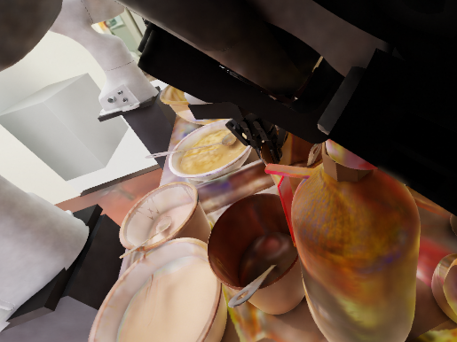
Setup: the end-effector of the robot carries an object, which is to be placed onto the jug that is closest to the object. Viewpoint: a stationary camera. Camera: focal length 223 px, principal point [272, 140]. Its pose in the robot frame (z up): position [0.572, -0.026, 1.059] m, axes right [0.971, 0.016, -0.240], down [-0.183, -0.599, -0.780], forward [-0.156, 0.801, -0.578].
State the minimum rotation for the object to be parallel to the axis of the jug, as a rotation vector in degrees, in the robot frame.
[0, -2, 0]
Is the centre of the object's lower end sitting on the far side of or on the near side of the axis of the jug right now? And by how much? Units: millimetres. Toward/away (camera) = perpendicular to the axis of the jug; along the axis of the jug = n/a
near side, 16 mm
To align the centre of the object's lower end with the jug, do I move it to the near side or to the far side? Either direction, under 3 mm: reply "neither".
far side
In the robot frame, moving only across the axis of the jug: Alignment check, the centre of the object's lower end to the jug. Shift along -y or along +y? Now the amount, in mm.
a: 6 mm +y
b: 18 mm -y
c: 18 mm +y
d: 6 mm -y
c
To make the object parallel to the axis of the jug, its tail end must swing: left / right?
left
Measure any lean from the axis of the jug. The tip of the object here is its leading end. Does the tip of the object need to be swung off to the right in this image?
Yes.
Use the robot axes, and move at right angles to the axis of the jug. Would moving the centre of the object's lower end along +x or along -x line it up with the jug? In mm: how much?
-x, 5 mm
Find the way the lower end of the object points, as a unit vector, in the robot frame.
[-0.04, 0.00, -1.00]
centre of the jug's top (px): [345, 146]
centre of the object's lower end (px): [361, 147]
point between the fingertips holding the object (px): [372, 126]
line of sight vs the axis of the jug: 50 degrees
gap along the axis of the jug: 13 mm
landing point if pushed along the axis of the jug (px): [361, 164]
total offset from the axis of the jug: 18 mm
